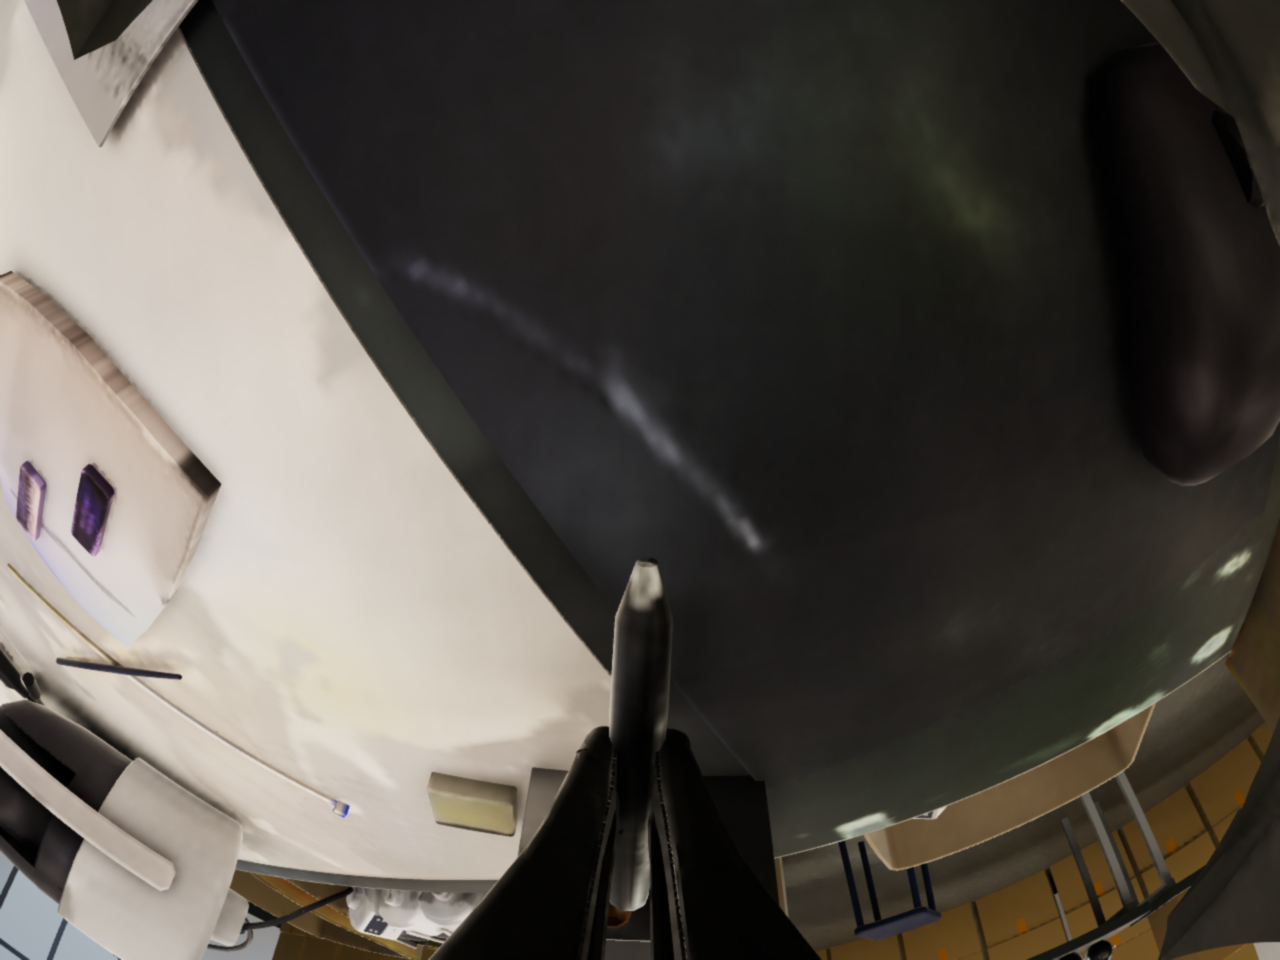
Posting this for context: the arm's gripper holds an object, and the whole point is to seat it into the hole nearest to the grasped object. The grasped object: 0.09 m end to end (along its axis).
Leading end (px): [627, 894]
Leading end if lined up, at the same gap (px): [612, 874]
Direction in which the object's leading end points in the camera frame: [-0.04, 0.94, 0.34]
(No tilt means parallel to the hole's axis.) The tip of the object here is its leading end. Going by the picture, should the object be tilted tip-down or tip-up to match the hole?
tip-up
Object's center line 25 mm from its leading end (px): [631, 840]
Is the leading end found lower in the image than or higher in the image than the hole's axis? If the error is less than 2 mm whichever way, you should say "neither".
Lower
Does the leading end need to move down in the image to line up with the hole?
No
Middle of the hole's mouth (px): [611, 910]
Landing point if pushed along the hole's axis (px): [623, 927]
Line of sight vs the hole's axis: 15.1°
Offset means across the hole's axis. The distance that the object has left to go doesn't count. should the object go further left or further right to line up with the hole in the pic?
further left
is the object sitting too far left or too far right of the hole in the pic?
too far right
